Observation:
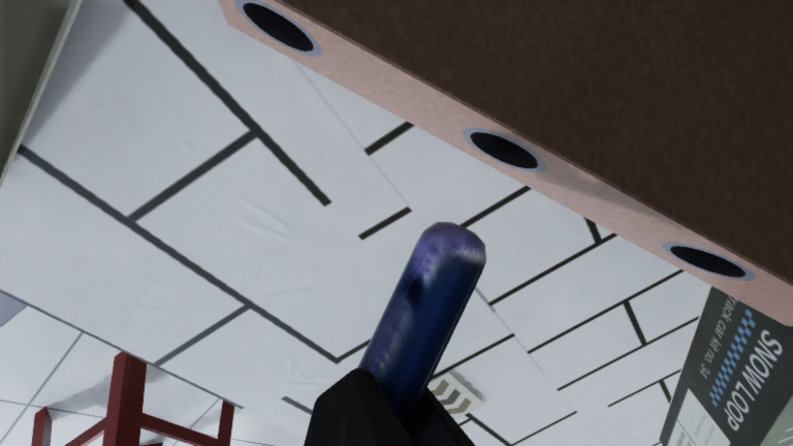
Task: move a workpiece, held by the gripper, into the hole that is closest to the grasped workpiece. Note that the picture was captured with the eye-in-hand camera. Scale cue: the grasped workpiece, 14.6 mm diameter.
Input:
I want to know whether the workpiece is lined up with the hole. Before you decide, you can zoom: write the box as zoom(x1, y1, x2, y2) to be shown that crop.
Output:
zoom(310, 66, 690, 446)
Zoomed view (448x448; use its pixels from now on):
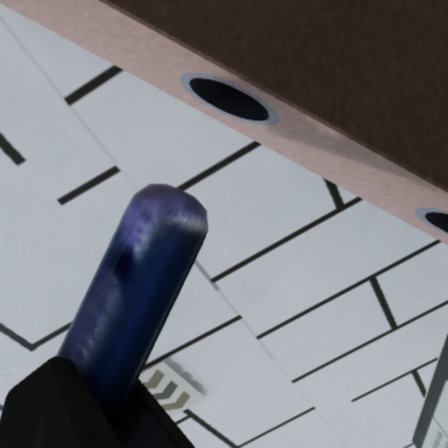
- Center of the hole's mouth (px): (228,100)
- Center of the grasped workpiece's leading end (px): (180,190)
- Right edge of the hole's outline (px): (268,118)
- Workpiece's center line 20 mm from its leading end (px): (131,294)
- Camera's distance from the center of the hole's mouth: 12.1 cm
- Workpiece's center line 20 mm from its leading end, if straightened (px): (129,295)
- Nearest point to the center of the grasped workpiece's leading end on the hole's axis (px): (181,196)
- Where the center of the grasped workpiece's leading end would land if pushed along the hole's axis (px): (230,90)
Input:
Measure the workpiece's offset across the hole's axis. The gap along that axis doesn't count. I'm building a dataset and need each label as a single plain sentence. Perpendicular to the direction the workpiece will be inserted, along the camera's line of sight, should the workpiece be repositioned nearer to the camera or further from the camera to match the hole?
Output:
It should be repositioned further from the camera.
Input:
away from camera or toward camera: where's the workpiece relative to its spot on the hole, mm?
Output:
toward camera, 6 mm
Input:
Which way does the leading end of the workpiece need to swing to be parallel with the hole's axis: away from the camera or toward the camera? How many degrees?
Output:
Away, 4 degrees
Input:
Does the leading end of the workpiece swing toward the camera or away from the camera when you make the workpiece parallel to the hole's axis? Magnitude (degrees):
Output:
Away, 4 degrees
